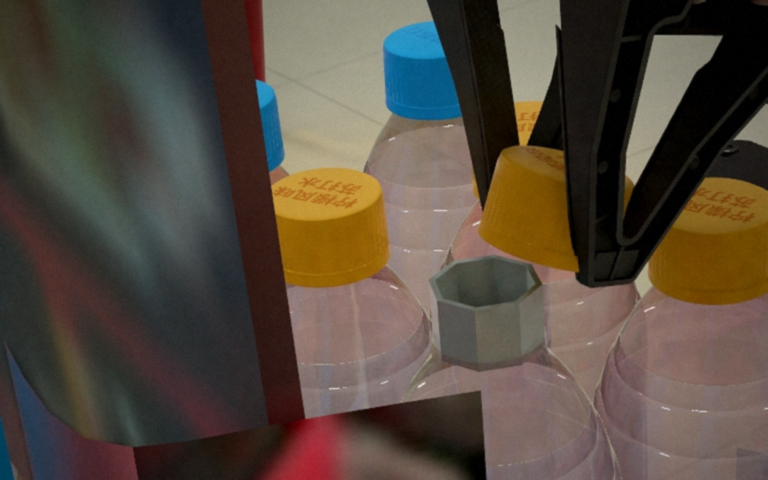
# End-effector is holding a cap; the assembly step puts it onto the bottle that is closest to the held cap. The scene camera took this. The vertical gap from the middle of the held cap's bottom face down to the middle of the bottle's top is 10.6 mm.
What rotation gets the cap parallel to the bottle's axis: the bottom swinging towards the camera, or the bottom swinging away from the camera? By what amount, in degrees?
Away, 12°
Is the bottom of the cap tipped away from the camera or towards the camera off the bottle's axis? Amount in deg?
Towards, 12°
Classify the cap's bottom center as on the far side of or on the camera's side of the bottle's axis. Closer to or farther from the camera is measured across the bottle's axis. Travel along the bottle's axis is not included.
Camera's side
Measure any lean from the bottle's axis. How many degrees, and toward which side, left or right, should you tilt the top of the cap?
17 degrees, left
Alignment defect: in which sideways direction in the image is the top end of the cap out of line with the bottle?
Right
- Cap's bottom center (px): [546, 247]
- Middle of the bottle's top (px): [484, 281]
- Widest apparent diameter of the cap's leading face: 144 px
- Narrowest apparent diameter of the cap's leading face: 36 px
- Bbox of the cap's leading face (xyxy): [477, 222, 615, 273]
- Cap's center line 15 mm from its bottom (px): [564, 182]
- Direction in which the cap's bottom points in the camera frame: [-0.23, 0.94, 0.27]
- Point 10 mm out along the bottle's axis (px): [482, 242]
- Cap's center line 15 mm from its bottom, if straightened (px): [544, 185]
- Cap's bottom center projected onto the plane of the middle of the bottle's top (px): [548, 289]
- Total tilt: 21°
